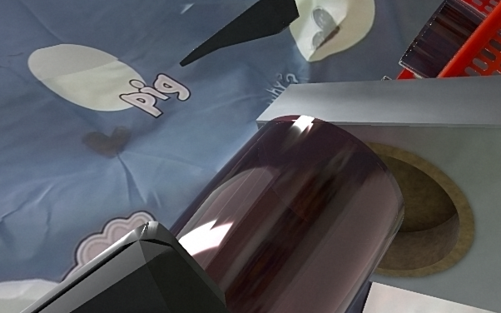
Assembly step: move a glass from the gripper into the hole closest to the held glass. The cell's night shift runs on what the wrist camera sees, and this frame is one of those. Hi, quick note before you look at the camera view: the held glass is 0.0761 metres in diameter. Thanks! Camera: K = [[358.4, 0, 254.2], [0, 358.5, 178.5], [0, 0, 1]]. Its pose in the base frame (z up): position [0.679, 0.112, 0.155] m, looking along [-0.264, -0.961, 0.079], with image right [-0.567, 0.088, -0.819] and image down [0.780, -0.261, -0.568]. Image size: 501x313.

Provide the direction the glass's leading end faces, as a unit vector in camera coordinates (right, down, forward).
[0.59, -0.64, 0.49]
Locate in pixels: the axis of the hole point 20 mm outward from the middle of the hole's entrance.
(359, 245)
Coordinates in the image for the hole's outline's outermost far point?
(347, 256)
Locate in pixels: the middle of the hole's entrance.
(371, 216)
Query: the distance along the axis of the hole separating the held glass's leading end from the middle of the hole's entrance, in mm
13 mm
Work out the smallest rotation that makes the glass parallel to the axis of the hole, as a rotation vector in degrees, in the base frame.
[-2, 4, 10]
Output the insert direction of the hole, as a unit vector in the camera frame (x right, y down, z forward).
[0.48, -0.60, 0.64]
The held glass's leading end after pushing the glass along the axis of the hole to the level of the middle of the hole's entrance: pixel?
(330, 168)
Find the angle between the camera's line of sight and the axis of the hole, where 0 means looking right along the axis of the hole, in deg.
46.1°
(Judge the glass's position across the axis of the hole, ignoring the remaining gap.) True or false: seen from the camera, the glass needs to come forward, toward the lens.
False
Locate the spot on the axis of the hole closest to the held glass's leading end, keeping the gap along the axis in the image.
(364, 235)
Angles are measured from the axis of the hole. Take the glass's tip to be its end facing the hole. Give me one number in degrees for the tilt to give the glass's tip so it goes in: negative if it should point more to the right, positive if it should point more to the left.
+6.6°
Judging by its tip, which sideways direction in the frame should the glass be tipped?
Left
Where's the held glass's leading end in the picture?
(320, 184)
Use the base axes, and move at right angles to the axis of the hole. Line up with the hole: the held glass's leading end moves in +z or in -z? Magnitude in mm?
-z, 31 mm
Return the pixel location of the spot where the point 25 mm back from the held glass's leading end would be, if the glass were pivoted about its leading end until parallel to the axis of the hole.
(299, 221)
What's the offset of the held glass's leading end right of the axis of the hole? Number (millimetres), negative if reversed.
-28
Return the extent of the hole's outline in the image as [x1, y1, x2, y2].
[299, 152, 460, 270]
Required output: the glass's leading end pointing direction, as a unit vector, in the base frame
[-0.96, -0.25, -0.08]
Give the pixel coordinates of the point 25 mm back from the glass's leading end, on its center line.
(291, 223)
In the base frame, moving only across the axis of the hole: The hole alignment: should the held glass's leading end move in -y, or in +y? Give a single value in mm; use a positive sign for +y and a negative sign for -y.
-10
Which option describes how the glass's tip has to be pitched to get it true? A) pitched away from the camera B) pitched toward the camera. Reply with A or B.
A
